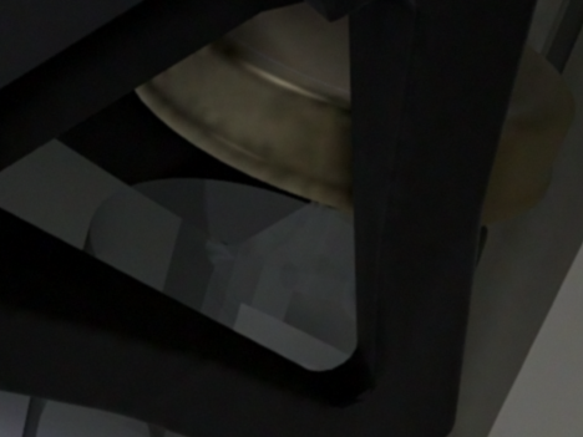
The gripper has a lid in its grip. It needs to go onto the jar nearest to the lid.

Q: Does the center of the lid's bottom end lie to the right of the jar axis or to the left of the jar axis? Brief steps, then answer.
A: Bottom at (337, 110), jar at (259, 261)
Gap along the axis ≈ 21.2 mm
Pushed straight on, it lands at (282, 274)
Its miss has a component of 26.1 px right
Scale that way ≈ 8.42 px/mm
Offset = 26.1 / 8.42 = 3.1 mm
So: right
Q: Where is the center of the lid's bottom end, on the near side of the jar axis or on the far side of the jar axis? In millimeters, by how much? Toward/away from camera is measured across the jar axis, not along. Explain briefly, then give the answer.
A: Bottom at (337, 110), jar at (259, 261)
Gap along the axis ≈ 21.2 mm
Pushed straight on, it lands at (282, 274)
Its miss has a component of 5.0 px to the near side
Scale that way ≈ 3.96 px/mm
Offset = 5.0 / 3.96 = 1.3 mm
So: 1.3 mm to the near side
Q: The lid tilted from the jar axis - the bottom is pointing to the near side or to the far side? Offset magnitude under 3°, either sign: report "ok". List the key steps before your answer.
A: If it were straight, the lid would be seen about 70° from end-on
It's seen about 69° from end-on
Its tail end leans 70 - 69 = 1° to the near side, so its bottom points to the far side
So: ok
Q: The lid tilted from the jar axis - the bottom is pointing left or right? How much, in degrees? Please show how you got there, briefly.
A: Bottom at (337, 110)
10 mm back along its center line: (367, 23)
If it were straight, that would be at (367, 22)
The difference has a component of 1.0 px right
At about 9.61 px/mm, that's 1.0 / 9.61 = 0.1 mm
Its tail end leans asin(0.1 / 10) = 1° that way, so its bottom points left
So: 1° left
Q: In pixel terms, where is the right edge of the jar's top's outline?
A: (425, 315)
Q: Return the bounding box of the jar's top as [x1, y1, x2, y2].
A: [89, 177, 424, 365]
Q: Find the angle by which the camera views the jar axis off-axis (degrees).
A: 62
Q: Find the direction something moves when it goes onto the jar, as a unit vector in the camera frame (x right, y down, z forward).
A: [-0.26, 0.80, 0.54]
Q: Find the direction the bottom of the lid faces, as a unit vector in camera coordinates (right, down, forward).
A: [-0.26, 0.79, 0.55]
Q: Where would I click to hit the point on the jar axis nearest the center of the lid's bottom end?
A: (311, 97)
